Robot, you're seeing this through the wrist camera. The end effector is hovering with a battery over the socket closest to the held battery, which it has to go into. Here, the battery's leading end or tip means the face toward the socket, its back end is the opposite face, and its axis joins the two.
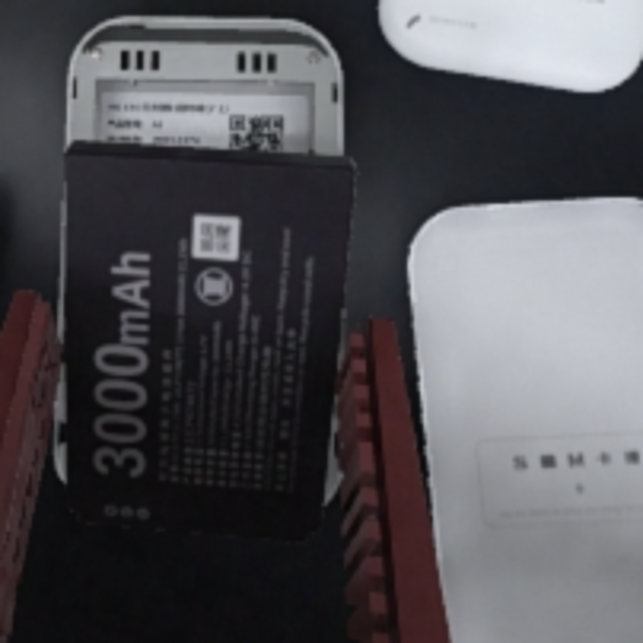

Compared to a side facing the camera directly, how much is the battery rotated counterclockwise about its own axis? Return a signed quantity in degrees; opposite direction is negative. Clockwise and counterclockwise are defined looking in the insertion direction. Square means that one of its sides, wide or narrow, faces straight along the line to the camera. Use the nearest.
1.2
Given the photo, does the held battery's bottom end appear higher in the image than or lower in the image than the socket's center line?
lower
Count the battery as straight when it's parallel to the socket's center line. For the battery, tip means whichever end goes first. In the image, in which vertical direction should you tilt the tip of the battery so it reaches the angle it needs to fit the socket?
Down
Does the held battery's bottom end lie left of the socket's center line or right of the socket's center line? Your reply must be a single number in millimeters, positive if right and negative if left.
0
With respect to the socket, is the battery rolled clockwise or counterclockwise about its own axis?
clockwise
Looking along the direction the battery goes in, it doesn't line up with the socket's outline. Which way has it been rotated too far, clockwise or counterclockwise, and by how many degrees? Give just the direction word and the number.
clockwise 2.0
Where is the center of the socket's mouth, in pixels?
[201, 256]
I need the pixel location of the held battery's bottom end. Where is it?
[201, 337]
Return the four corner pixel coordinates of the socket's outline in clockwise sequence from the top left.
[93, 76], [316, 80], [317, 451], [80, 441]
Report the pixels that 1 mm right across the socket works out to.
4.6
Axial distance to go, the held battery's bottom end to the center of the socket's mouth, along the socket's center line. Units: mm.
Can't tell exactly from nearly end-on: about 16 to 34 mm. A look from the side would settle it.
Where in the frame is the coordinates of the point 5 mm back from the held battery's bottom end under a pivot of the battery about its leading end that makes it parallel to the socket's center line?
[200, 344]
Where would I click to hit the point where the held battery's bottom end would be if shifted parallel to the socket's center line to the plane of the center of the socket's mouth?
[202, 310]
